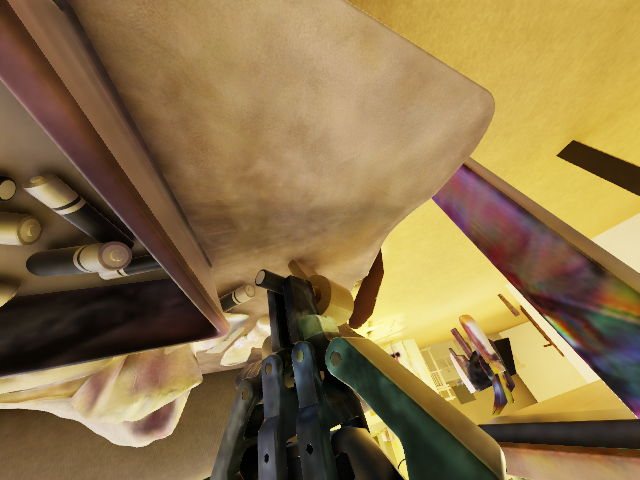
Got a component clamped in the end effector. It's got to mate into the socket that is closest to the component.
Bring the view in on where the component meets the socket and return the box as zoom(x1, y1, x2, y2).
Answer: zoom(270, 230, 370, 330)
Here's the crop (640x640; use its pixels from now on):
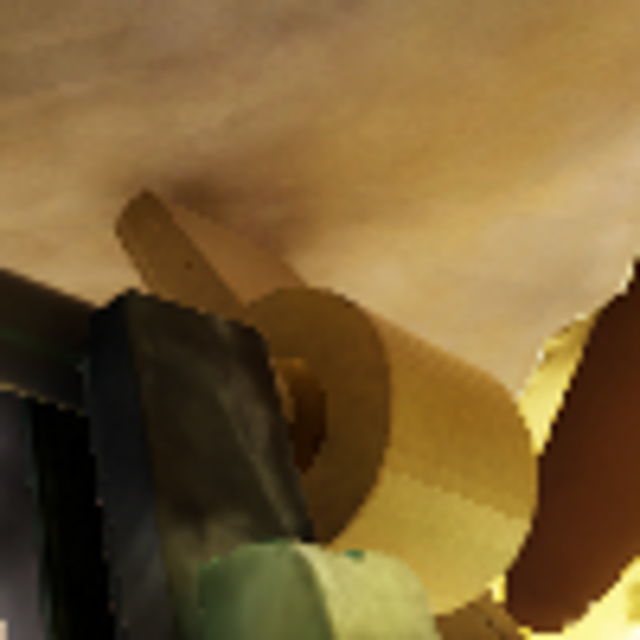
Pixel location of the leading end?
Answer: (264, 422)
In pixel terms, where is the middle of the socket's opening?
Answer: (274, 423)
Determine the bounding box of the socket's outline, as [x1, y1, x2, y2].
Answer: [224, 359, 327, 489]
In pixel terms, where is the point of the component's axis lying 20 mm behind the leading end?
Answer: (135, 375)
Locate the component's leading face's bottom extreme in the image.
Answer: (248, 467)
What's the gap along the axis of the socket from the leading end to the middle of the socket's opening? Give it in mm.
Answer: 1 mm
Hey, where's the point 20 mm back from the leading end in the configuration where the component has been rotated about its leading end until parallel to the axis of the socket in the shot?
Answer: (142, 376)
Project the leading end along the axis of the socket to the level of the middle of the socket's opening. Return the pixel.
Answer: (272, 425)
